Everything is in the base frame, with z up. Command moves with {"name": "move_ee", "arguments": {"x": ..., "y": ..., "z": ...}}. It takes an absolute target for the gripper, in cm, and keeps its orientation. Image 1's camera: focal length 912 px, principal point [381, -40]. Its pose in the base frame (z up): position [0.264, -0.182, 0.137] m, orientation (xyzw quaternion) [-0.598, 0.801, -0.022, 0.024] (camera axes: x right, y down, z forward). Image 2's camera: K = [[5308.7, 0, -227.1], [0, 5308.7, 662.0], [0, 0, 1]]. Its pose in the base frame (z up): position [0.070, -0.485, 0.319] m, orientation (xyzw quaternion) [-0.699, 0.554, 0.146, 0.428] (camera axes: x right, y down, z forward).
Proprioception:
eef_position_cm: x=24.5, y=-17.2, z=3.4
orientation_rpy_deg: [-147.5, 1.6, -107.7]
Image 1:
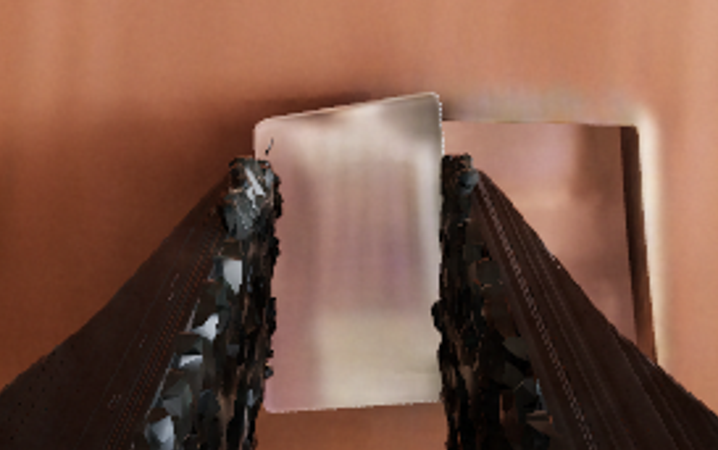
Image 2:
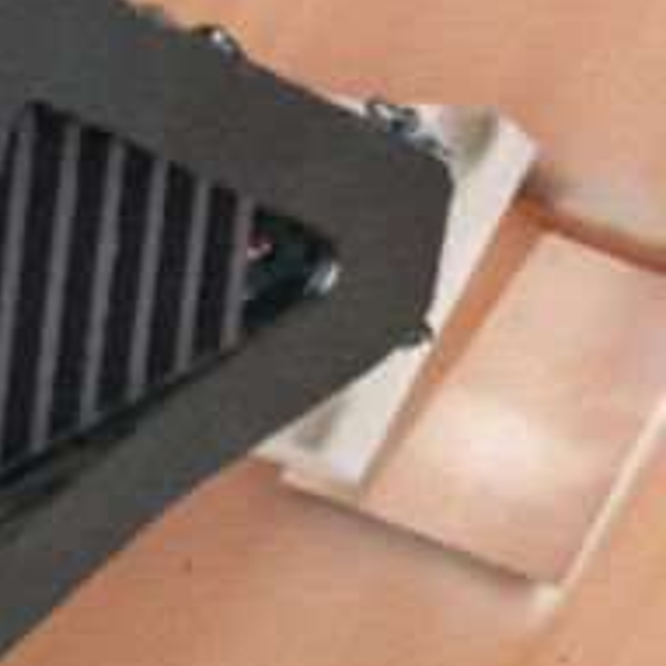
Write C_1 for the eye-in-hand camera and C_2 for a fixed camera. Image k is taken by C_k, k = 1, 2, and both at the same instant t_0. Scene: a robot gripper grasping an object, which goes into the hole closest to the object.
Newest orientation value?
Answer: [-147.5, 1.6, -107.7]

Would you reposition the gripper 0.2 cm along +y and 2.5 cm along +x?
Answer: {"name": "move_ee", "arguments": {"x": 27.0, "y": -17.0, "z": 3.4}}
